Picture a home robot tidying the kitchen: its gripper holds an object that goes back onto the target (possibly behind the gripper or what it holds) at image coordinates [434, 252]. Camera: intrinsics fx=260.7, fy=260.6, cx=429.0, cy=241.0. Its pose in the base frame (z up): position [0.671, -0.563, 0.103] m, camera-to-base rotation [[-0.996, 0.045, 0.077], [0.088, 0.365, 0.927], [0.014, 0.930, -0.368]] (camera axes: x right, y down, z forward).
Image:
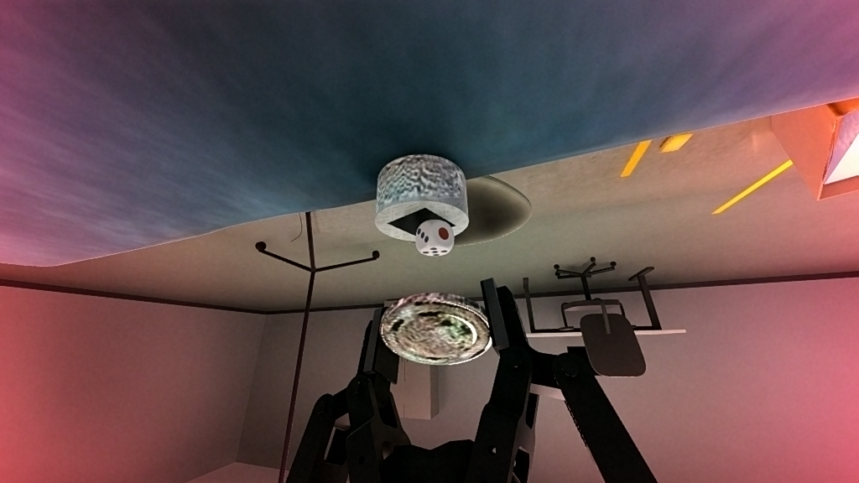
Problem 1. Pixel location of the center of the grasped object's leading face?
(437, 330)
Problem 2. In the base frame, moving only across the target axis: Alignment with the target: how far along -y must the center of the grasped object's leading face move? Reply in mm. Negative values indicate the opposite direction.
0.2
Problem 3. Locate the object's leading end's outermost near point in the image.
(437, 292)
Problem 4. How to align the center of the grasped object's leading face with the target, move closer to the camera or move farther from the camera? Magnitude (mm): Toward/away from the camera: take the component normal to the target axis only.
closer, 0.2 mm
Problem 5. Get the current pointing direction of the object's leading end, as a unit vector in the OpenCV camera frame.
[0.04, -0.61, 0.79]
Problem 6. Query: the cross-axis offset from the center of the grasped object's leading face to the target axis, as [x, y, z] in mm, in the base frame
[0.1, -0.2, 0.0]
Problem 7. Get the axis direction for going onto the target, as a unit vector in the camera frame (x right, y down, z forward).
[-0.01, -0.93, 0.37]
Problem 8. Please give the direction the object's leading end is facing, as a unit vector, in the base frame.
[-0.01, 0.51, -0.86]
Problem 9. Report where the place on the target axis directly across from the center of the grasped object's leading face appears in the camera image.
(436, 330)
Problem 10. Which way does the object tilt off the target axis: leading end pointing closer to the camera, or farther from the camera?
farther
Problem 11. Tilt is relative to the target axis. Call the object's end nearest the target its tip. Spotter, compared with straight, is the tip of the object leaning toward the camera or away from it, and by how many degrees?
Away from the camera, 31°
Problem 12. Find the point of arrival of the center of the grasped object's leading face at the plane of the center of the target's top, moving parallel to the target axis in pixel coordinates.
(435, 252)
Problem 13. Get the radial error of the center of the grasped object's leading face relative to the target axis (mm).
0.3 mm
